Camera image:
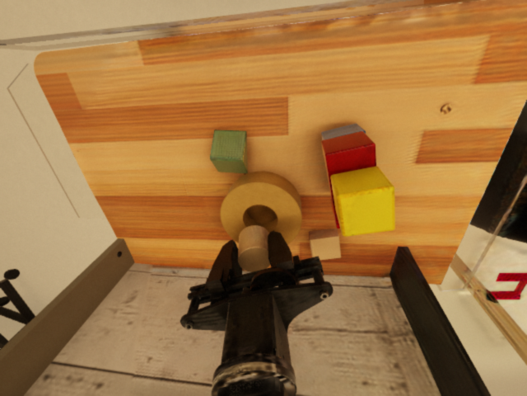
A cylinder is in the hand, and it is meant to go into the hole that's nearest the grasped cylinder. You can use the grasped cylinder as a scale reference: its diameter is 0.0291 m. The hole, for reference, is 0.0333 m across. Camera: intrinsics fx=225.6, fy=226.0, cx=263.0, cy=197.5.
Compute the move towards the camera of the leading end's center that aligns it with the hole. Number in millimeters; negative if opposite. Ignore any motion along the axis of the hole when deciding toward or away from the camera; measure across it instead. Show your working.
Leading end at x=254, y=237, hole at x=260, y=219
Gap along the axis ≈ 8.4 mm
Pushed straight in, it lands at x=255, y=231
Its miss has a component of 12.4 px away from the camera
Scale that way ≈ 0.84 px/mm
Offset = 12.4 / 0.84 = 14.8 mm
=> 14.8
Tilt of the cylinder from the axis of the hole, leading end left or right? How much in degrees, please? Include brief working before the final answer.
Leading end at x=254, y=237
20 mm back along its center line: x=255, y=252
If it were straight, that would be at x=250, y=251
The difference has a component of 4.2 px right
At about 1.15 px/mm, that's 4.2 / 1.15 = 3.7 mm
Its back end leans asin(3.7 / 20) = 11° that way, so its leading end points left
=> left, 11 deg
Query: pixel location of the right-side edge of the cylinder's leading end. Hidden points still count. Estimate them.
x=269, y=238
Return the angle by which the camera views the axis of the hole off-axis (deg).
36 deg
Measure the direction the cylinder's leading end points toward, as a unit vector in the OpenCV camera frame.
[-0.06, -0.52, 0.85]
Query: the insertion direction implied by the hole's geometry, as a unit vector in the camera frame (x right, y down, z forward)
[0.12, -0.49, 0.86]
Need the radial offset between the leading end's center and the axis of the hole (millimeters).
15.0 mm
